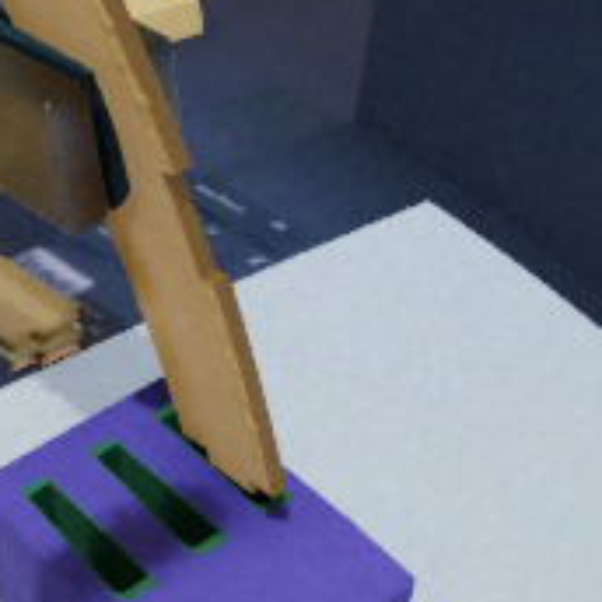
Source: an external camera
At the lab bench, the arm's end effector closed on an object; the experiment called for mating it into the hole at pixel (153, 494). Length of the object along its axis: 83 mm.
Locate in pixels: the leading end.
x=237, y=473
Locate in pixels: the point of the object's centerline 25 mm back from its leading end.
x=191, y=322
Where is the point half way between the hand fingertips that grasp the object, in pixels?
x=118, y=136
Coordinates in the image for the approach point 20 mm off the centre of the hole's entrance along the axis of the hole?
x=143, y=383
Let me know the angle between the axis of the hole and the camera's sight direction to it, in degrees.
45
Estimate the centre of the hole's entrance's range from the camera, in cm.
14.7 cm
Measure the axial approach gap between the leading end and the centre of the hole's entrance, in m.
0.0032
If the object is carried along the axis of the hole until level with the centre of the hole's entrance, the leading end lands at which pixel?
x=237, y=490
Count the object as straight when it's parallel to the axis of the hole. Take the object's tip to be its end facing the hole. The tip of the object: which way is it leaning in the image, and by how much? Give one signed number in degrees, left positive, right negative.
-13°
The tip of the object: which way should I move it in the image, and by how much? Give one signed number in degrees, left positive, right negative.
13°
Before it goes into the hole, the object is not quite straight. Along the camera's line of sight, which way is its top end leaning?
Away from the camera
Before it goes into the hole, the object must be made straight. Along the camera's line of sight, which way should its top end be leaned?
Toward the camera
